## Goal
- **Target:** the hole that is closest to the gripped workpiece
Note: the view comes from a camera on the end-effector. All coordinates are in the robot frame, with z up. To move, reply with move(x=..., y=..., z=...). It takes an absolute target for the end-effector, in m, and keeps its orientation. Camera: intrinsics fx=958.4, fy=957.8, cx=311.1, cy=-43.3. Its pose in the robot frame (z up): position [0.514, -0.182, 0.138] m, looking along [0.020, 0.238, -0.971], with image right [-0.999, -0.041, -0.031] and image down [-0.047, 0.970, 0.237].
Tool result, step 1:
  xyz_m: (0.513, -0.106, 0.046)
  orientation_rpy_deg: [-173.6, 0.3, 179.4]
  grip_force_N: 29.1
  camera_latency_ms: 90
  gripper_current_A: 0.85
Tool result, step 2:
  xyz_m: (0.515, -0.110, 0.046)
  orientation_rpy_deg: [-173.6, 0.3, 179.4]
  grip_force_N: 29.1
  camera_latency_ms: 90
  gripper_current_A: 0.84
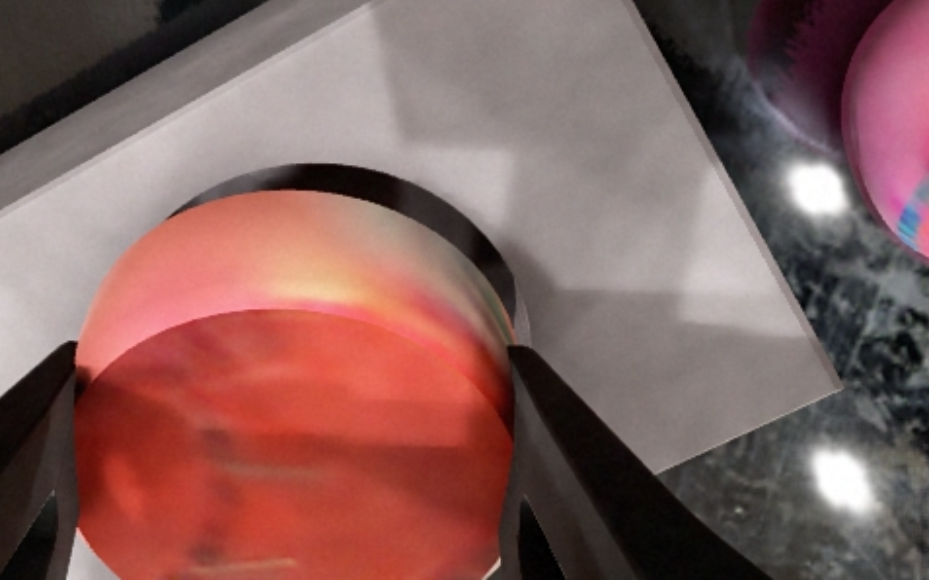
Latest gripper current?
0.84 A
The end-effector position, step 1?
(0.513, -0.106, 0.046)
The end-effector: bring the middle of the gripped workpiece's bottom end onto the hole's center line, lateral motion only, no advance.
move(x=0.513, y=-0.106, z=0.046)
